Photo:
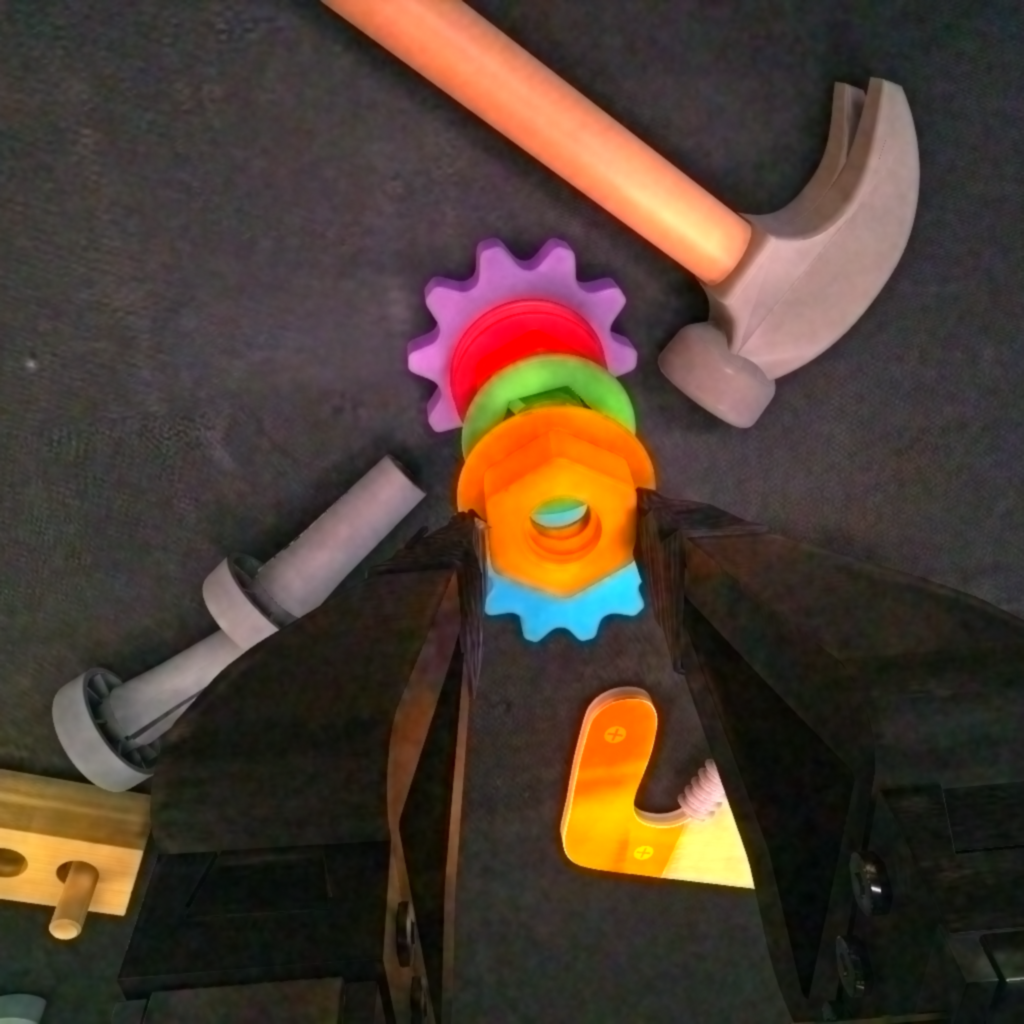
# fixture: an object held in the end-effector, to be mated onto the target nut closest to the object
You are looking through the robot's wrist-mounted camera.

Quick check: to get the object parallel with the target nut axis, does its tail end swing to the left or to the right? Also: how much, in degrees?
Right, 4°
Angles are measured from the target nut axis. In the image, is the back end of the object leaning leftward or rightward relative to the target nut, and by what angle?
Leftward, 4°
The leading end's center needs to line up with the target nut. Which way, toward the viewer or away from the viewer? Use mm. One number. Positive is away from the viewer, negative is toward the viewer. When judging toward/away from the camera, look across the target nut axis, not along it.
1
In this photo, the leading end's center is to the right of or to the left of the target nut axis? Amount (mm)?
Left, 2 mm
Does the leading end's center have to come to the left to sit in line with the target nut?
No
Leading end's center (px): [556, 494]
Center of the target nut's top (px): [550, 439]
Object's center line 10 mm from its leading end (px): [561, 524]
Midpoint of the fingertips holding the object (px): [559, 514]
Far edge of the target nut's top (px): [574, 511]
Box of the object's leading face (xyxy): [457, 403, 653, 575]
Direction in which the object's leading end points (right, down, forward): [-0.04, -0.52, 0.86]
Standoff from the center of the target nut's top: 22 mm
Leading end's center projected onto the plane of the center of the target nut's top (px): [538, 440]
